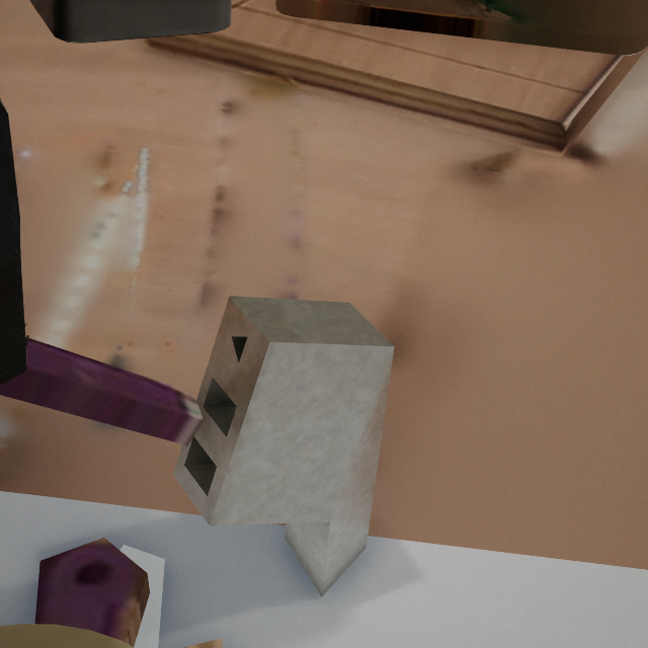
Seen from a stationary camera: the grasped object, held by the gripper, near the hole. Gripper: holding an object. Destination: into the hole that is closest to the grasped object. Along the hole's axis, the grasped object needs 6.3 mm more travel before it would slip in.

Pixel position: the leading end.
[192, 419]

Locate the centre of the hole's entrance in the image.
[219, 406]

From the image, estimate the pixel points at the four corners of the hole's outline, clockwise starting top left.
[212, 376], [236, 406], [226, 437], [202, 407]

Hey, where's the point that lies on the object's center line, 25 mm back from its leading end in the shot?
[113, 395]

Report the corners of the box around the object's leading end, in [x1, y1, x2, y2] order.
[178, 392, 206, 446]

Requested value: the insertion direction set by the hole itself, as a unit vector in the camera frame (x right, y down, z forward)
[0.83, 0.04, 0.56]

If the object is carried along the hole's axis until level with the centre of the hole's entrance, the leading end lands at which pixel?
[211, 419]

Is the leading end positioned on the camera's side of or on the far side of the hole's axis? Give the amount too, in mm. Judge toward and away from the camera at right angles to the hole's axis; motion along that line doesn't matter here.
4 mm to the far side

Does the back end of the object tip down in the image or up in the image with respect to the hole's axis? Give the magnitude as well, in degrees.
15 degrees up

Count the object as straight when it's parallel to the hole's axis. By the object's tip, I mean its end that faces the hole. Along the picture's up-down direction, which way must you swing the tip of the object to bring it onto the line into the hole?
Upward
